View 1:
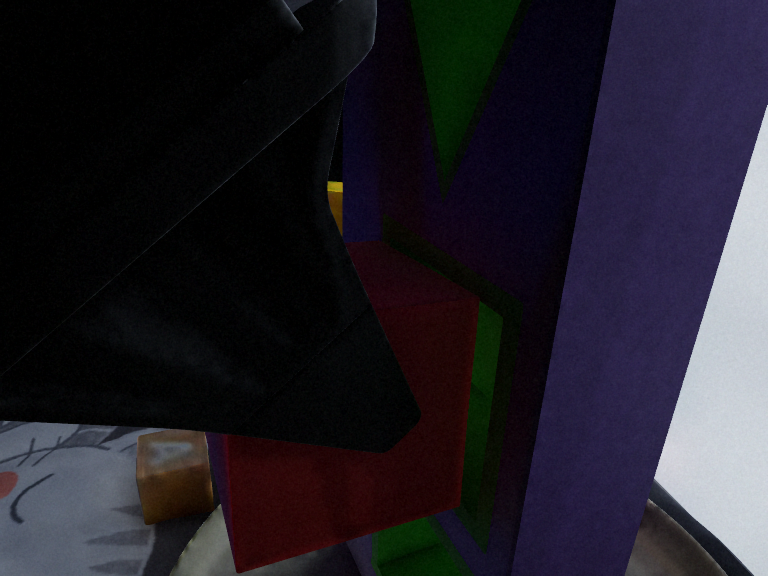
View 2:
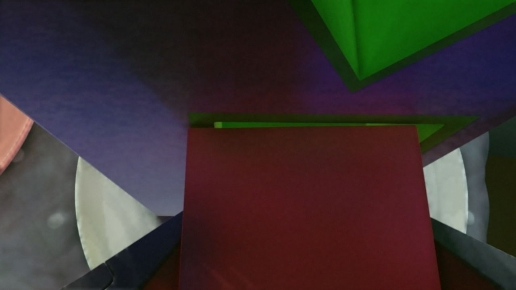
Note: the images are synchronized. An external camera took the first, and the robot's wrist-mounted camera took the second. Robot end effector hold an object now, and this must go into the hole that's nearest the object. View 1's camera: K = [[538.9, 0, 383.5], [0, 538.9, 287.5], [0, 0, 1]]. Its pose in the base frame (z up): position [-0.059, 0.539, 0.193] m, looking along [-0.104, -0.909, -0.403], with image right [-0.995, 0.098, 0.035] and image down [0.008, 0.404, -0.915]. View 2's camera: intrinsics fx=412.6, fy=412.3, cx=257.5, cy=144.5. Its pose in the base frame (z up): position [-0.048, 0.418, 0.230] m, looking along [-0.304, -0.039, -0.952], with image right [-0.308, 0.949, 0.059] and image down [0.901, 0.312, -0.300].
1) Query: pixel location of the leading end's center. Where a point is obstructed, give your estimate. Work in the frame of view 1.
[417, 360]
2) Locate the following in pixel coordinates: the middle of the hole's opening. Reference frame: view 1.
[429, 368]
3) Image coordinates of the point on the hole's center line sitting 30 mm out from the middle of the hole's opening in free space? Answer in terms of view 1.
[311, 394]
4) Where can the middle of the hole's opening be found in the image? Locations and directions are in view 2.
[310, 156]
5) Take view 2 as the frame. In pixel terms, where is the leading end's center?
[294, 160]
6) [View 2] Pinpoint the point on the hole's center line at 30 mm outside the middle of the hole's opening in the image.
[316, 270]
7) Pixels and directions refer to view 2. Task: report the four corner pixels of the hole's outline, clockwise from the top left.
[213, 121], [446, 124], [370, 177], [220, 177]
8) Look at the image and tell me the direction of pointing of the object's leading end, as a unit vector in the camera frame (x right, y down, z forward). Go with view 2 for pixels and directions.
[0.00, -0.94, 0.33]
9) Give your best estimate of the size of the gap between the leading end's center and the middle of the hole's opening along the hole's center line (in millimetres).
1.2
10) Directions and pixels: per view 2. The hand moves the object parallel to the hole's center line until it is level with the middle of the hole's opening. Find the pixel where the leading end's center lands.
[294, 156]
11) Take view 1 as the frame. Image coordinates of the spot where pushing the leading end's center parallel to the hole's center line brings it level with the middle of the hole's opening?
[421, 359]
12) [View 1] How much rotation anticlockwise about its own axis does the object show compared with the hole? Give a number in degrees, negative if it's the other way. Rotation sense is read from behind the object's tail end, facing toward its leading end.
+4.7
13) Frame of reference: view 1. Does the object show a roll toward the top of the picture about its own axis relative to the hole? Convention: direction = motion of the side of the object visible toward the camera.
Yes
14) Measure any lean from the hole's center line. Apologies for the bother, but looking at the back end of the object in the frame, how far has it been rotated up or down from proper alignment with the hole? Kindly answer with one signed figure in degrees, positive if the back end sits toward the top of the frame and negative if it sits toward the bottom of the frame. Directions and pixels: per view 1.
+1.9°
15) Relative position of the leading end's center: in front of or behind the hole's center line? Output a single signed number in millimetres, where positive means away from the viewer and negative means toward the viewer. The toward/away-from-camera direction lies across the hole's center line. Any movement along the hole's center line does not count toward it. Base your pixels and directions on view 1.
+3.6
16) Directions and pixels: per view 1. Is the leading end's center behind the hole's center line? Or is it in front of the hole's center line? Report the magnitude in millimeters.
3.6 mm behind
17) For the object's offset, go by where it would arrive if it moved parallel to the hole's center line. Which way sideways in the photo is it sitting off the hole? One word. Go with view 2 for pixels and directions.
left
